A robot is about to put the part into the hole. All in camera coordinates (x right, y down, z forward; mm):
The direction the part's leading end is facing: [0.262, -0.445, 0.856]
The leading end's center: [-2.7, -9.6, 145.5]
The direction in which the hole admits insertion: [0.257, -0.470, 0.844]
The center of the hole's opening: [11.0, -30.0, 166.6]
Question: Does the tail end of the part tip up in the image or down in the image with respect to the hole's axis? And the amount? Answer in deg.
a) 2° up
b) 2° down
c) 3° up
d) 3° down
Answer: a

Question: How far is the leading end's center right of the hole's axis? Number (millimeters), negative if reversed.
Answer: -5.9

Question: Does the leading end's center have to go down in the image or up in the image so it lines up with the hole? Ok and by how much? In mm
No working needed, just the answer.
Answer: up, 7.6 mm
